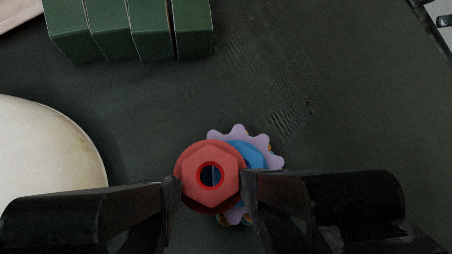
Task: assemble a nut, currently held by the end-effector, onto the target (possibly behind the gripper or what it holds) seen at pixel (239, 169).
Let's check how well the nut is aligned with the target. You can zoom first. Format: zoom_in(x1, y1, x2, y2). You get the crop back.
zoom_in(120, 60, 310, 250)
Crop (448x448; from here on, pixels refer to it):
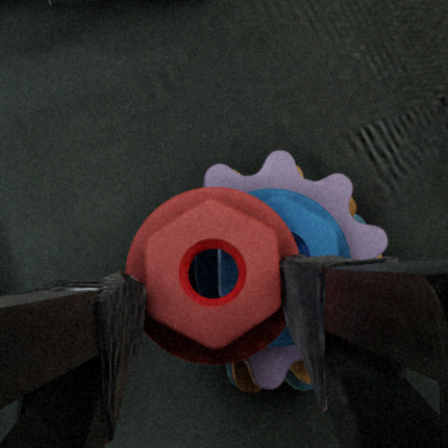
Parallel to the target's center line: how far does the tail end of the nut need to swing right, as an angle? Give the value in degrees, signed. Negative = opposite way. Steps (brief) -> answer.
Leading end at [214, 274]
10 mm back along its center line: [213, 272]
If it were straight, that would be at [216, 269]
The difference has a component of 3.2 px left
At about 5.39 px/mm, that's 3.2 / 5.39 = 0.6 mm
Its tail end leans asin(0.6 / 10) = 3° that way, so its leading end points right
=> 3
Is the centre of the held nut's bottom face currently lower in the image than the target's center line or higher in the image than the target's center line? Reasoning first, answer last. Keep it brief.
Leading end at [214, 274], target at [280, 258]
Gap along the axis ≈ 2.7 mm
Pushed straight on, it lands at [213, 275]
Its miss has a component of 17.2 px down in the image
Scale that way ≈ 4.94 px/mm
Offset = 17.2 / 4.94 = 3.5 mm
=> Lower
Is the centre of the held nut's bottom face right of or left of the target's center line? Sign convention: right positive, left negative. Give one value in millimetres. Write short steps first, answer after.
Leading end at [214, 274], target at [280, 258]
Gap along the axis ≈ 2.7 mm
Pushed straight on, it lands at [213, 275]
Its miss has a component of 67.4 px left
Scale that way ≈ 4.91 px/mm
Offset = 67.4 / 4.91 = 13.7 mm
=> -13.7
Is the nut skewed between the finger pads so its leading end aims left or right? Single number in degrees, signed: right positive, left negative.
0
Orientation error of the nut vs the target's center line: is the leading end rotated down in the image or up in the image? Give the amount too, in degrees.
4° up
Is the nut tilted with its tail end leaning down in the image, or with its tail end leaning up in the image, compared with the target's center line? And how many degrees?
4° down
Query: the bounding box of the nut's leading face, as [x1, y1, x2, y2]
[126, 187, 301, 364]
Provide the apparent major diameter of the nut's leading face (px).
177
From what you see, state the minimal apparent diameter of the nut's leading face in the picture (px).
174
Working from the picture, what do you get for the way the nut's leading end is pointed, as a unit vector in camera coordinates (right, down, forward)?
[-0.03, 0.17, 0.98]
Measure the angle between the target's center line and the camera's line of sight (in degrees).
10
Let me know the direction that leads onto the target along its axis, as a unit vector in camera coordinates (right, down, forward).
[-0.09, 0.24, 0.97]
